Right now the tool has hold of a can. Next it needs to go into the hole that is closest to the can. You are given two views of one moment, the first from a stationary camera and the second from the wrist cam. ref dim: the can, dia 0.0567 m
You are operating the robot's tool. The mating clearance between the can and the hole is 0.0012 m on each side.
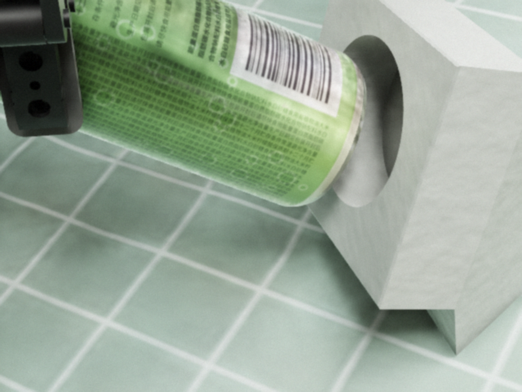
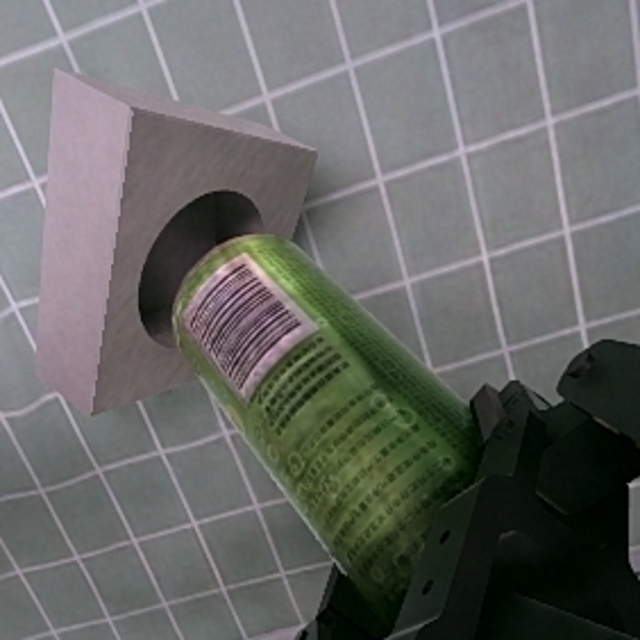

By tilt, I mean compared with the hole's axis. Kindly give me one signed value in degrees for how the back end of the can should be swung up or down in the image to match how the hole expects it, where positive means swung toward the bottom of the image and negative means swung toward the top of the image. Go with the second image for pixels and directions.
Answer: -12°
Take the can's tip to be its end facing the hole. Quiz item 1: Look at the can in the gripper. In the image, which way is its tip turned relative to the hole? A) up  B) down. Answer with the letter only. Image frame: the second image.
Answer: A
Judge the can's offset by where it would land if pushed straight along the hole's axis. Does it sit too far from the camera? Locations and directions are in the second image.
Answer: Yes.
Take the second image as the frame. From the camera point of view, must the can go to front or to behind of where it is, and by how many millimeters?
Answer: To front, 10.5 mm
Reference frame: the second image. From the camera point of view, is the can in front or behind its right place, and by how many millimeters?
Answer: Behind, 10.5 mm
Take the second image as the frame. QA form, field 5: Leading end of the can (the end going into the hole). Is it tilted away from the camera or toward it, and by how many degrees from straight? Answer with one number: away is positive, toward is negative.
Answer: 11°
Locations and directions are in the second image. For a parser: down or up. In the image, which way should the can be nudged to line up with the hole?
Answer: up
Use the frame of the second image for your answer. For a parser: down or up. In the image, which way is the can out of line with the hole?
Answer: down
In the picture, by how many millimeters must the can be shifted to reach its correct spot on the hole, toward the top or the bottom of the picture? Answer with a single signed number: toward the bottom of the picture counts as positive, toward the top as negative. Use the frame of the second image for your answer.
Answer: -1.4 mm
